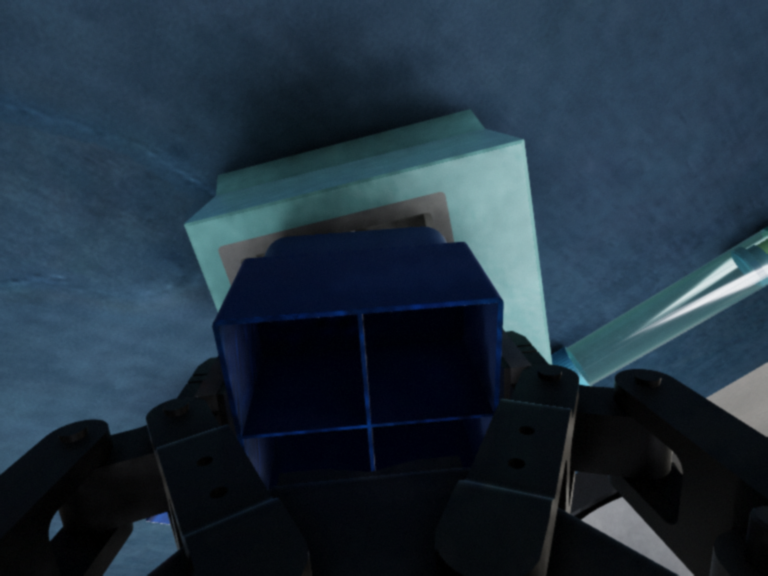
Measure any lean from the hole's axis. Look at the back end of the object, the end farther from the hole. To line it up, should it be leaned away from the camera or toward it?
Toward it
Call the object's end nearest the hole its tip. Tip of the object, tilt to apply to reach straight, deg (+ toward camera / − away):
-3°
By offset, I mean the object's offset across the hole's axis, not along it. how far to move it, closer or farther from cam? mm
farther, 5 mm
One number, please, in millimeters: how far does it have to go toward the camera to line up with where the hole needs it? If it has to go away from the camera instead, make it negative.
-5 mm
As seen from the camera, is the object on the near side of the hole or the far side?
near
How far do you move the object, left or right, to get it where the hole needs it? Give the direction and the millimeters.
1 mm left
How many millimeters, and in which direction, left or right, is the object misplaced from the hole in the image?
1 mm, right
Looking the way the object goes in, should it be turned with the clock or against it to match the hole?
Against it
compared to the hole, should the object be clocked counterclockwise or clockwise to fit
counterclockwise
